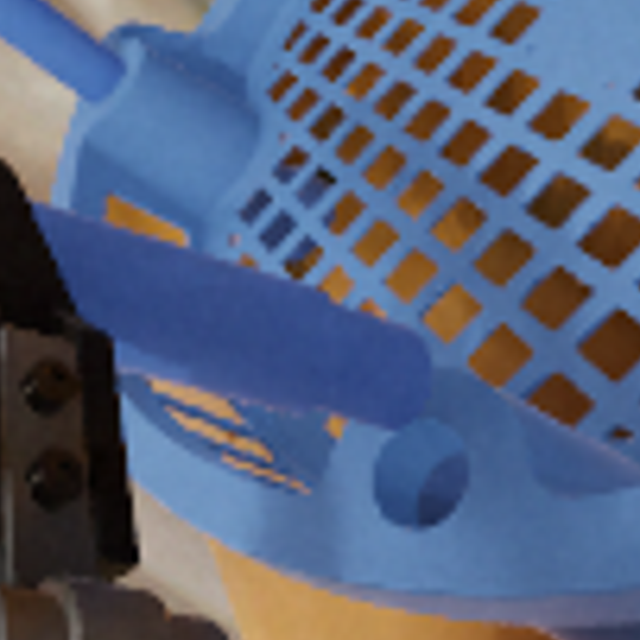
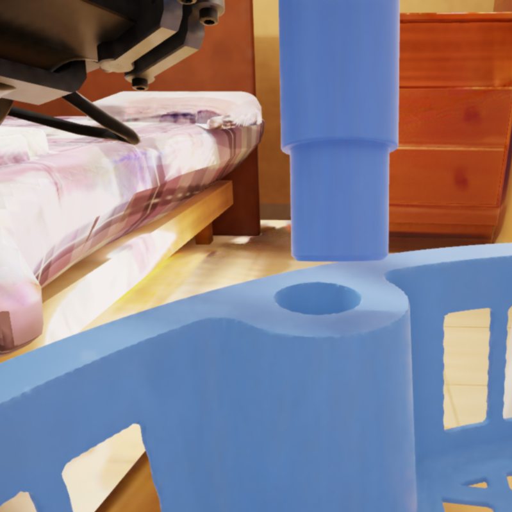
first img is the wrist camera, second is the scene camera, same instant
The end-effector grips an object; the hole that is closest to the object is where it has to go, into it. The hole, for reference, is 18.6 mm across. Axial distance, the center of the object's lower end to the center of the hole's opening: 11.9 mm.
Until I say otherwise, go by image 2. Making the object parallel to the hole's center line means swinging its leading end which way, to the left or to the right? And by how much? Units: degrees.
left, 1 degree
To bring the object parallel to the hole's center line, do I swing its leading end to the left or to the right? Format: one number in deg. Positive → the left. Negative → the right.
1
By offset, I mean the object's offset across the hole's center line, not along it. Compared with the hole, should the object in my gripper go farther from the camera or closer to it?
It should go farther from the camera.
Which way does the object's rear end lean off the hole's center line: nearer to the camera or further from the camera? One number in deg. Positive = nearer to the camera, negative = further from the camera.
-16
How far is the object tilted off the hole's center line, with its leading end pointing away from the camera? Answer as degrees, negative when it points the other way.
-16
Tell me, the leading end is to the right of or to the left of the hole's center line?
right
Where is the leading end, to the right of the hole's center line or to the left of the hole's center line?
right
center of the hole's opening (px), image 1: (418, 473)
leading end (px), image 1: (396, 376)
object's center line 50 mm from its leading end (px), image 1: (144, 304)
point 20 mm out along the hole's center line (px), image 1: (337, 419)
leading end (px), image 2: (339, 260)
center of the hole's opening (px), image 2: (318, 297)
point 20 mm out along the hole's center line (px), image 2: (319, 204)
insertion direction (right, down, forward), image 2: [0.00, 0.92, 0.39]
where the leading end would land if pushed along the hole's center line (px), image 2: (338, 318)
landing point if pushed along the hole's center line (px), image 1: (442, 409)
